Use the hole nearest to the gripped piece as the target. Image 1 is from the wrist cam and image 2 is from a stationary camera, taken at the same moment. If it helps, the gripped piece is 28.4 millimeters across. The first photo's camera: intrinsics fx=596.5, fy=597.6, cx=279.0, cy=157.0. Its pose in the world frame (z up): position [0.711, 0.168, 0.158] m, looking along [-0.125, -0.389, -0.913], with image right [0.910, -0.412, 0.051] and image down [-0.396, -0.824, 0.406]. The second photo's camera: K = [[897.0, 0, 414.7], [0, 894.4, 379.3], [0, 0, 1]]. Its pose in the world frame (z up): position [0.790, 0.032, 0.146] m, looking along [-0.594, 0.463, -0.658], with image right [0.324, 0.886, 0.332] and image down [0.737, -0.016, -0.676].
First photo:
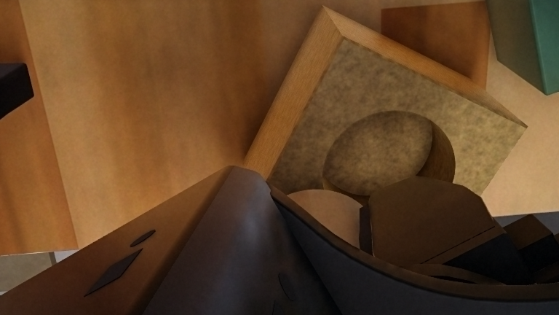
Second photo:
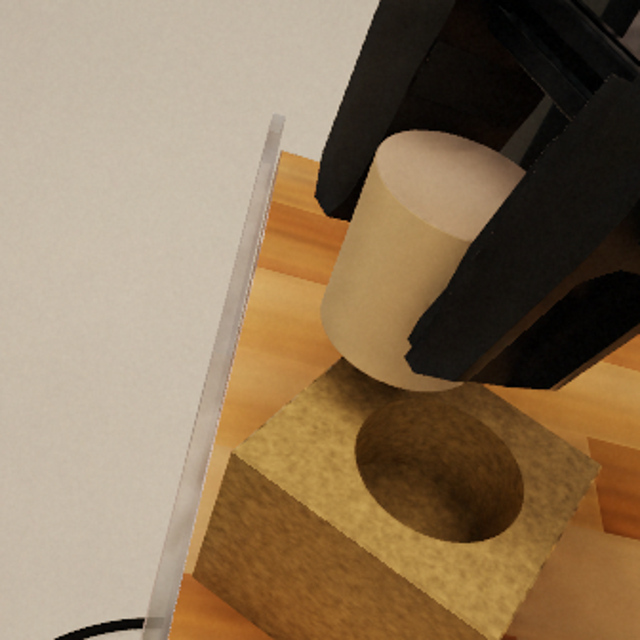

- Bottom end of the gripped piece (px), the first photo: (313, 249)
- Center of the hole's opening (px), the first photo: (389, 173)
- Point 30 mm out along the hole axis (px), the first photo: (426, 248)
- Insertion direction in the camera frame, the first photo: [-0.05, -0.41, 0.91]
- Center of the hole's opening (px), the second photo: (441, 466)
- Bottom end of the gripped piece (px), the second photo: (401, 330)
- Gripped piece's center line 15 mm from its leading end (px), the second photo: (433, 262)
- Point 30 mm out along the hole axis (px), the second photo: (515, 337)
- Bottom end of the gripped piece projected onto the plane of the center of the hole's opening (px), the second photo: (382, 373)
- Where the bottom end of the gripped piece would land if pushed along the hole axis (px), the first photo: (308, 223)
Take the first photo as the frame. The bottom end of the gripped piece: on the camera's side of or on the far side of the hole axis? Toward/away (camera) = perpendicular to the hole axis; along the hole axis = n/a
Far side
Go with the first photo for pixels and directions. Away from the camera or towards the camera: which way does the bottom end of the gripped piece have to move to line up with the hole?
Towards
